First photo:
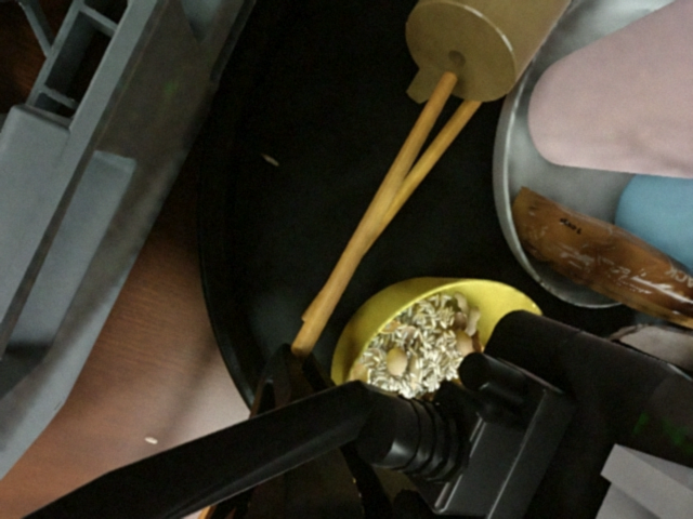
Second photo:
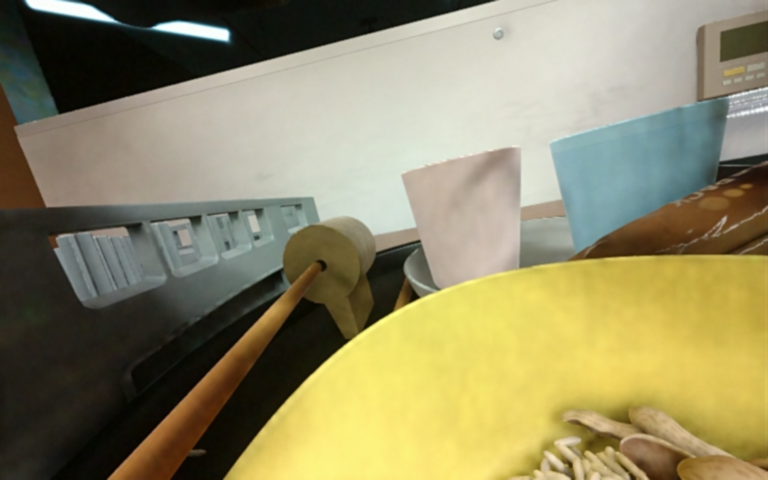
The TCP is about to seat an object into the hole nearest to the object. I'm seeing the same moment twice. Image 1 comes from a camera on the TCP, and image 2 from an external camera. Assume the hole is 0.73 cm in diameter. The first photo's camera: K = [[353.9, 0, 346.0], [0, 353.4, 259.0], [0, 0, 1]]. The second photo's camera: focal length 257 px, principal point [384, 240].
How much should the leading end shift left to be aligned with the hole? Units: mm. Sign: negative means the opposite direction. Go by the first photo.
2
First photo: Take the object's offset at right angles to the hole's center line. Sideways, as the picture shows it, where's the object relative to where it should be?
Too far right
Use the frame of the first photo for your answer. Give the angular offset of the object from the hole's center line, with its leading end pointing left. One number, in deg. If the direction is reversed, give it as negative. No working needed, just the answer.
6
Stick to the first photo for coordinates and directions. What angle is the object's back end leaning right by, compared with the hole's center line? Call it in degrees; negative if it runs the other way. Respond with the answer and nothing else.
6
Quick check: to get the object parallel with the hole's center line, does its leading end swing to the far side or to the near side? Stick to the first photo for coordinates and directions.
far side
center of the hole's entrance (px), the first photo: [457, 58]
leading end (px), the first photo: [451, 74]
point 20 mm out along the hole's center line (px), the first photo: [426, 102]
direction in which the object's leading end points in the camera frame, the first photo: [0.48, -0.87, -0.10]
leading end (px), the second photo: [317, 266]
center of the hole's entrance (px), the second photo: [320, 265]
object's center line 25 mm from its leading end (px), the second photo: [301, 286]
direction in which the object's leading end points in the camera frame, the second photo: [0.03, -0.24, 0.97]
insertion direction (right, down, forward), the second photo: [0.16, -0.20, 0.97]
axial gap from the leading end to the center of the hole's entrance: 7 mm
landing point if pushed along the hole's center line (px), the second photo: [322, 263]
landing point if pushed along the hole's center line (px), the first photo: [461, 59]
